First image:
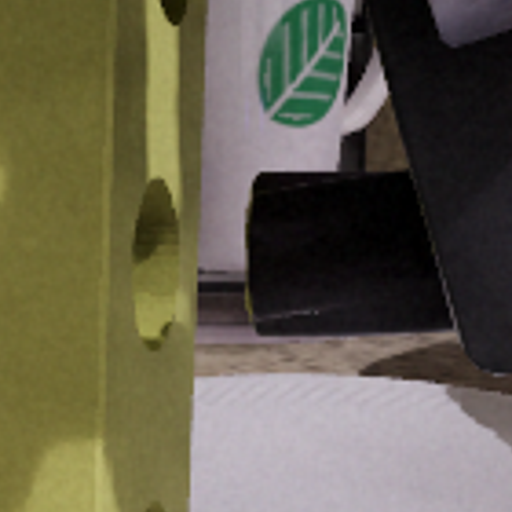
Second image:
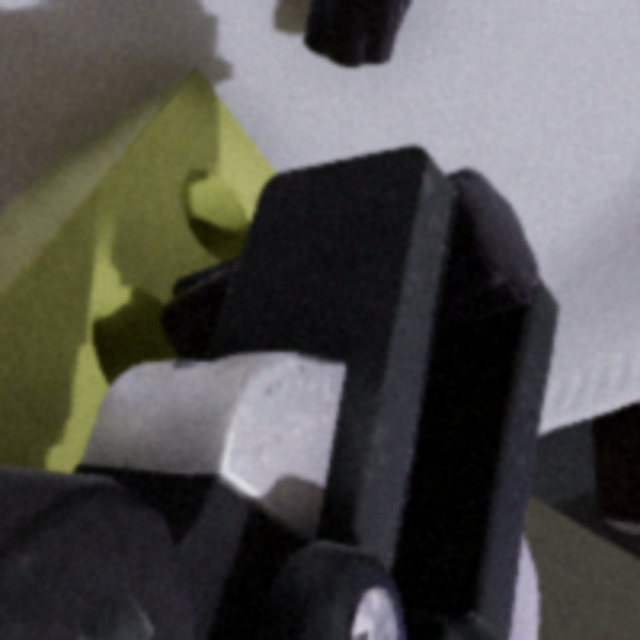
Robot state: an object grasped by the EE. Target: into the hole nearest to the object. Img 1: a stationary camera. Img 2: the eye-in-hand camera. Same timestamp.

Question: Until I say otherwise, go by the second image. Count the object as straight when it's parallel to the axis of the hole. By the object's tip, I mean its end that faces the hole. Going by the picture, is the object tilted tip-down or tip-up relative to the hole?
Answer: tip-up

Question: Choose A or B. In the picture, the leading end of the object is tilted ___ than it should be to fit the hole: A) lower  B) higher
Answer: B

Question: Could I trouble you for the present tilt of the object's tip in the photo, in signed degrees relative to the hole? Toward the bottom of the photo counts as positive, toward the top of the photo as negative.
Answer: -4°

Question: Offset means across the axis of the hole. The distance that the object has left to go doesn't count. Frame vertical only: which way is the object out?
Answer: Toward the bottom
